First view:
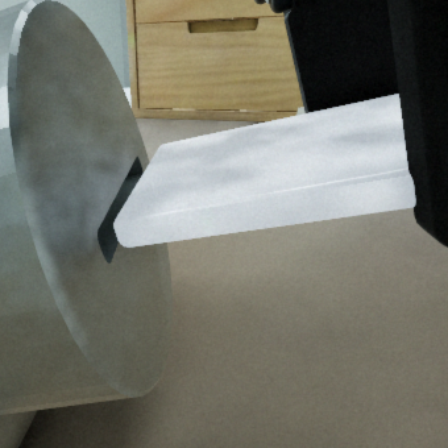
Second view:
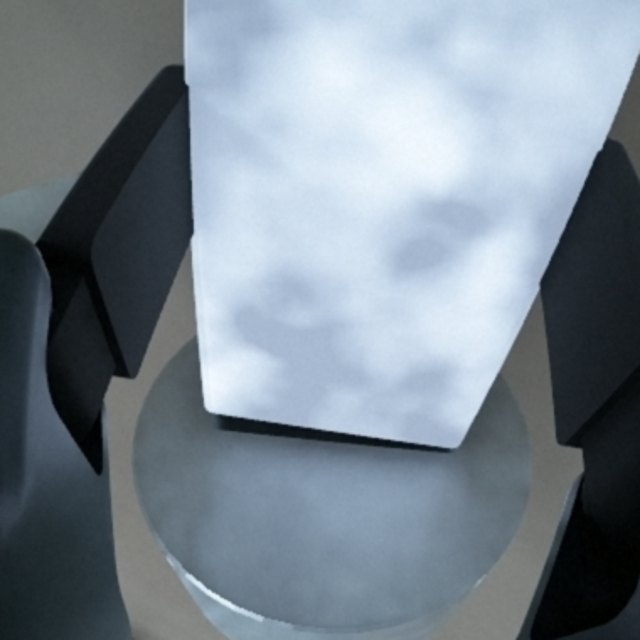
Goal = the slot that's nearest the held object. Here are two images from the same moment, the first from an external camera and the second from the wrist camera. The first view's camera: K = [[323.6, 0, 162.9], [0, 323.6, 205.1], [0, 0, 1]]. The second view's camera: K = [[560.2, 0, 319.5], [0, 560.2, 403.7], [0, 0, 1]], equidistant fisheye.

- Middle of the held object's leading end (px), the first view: (143, 183)
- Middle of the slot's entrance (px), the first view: (127, 195)
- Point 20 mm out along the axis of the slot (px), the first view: (207, 175)
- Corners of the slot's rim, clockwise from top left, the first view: (137, 154), (144, 174), (108, 268), (95, 235)
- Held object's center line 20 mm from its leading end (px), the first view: (227, 167)
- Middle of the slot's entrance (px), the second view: (334, 428)
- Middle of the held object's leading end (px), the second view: (333, 422)
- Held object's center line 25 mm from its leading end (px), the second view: (351, 334)
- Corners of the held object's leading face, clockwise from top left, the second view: (209, 392), (457, 429), (458, 453), (203, 415)
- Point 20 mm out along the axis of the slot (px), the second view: (338, 365)
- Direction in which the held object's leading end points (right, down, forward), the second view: [-0.10, 0.61, 0.79]
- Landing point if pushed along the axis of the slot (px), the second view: (332, 435)
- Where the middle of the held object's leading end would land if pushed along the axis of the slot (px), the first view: (125, 187)

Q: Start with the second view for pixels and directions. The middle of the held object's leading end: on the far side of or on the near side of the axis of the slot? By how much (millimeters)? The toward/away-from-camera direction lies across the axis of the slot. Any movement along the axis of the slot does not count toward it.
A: 1.9 mm to the near side

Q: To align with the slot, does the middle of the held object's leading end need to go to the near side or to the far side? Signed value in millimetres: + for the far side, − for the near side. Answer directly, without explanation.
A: 1.9

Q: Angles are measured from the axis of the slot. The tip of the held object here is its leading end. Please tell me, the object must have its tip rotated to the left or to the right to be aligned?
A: To the right.

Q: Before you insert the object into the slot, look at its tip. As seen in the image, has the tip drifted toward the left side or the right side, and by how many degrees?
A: The left side, 5 degrees

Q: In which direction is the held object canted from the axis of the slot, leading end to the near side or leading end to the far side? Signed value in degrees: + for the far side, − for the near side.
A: -1
